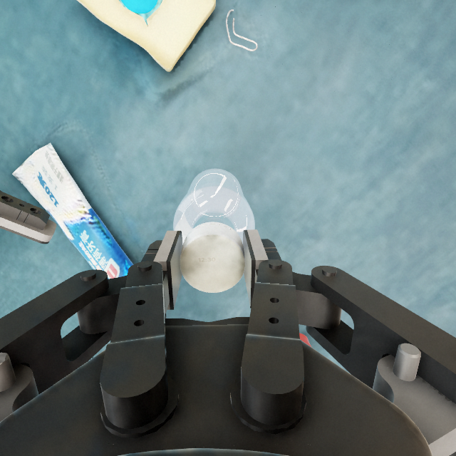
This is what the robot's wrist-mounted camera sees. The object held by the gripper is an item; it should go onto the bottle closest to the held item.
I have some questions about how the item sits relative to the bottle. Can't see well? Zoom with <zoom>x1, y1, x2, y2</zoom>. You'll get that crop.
<zoom>170, 180, 270, 280</zoom>
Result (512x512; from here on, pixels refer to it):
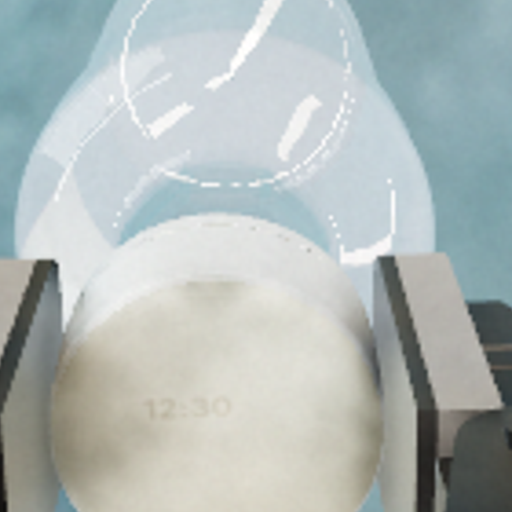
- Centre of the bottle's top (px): [222, 299]
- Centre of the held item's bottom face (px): [219, 357]
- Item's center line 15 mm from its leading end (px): [217, 425]
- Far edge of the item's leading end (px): [210, 494]
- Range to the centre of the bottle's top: 18.8 cm
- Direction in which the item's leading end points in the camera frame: [-0.03, -0.35, 0.94]
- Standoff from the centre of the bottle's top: 0.0215 m
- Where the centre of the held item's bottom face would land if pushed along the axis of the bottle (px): [224, 296]

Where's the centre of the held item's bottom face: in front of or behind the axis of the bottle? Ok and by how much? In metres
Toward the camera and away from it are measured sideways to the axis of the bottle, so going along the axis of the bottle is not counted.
In front, 0.0003 m

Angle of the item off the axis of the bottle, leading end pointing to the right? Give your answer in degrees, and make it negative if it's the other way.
-1

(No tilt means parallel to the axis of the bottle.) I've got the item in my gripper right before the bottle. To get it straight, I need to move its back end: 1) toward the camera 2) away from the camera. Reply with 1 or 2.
1
